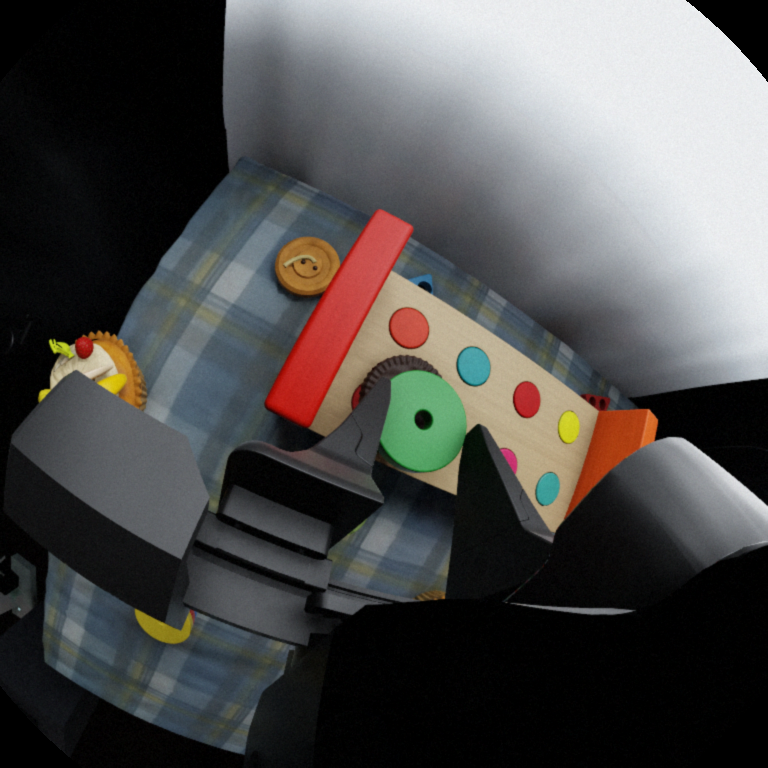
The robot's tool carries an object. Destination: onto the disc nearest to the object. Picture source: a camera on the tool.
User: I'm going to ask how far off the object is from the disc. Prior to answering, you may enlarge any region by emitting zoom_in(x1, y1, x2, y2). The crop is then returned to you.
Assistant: zoom_in(270, 300, 540, 570)
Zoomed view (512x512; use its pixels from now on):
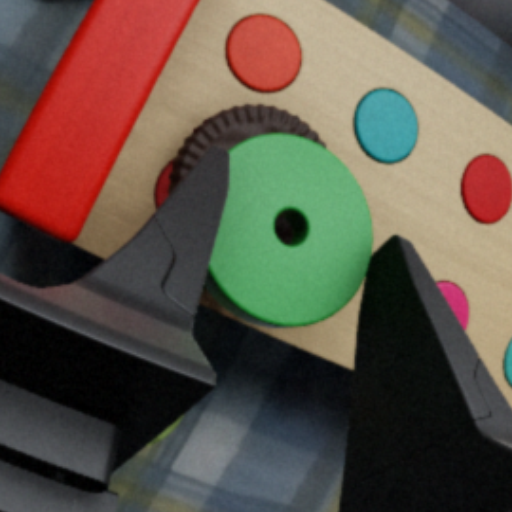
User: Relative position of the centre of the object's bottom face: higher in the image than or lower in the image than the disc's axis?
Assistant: lower
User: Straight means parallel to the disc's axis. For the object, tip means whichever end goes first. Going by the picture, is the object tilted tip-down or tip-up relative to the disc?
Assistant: tip-down
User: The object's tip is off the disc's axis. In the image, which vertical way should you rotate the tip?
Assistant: Up
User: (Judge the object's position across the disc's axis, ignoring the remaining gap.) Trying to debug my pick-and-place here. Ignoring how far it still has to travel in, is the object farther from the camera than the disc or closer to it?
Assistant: Closer
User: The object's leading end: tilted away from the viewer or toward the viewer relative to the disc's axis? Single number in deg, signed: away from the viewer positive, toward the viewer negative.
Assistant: -5
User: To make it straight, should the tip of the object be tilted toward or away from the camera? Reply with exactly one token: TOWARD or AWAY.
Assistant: AWAY
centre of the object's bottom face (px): [276, 233]
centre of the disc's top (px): [261, 192]
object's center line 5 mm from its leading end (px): [286, 229]
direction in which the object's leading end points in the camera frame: [-0.35, 0.27, 0.90]
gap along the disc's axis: 16 mm
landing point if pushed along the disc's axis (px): [252, 231]
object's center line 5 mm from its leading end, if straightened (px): [284, 233]
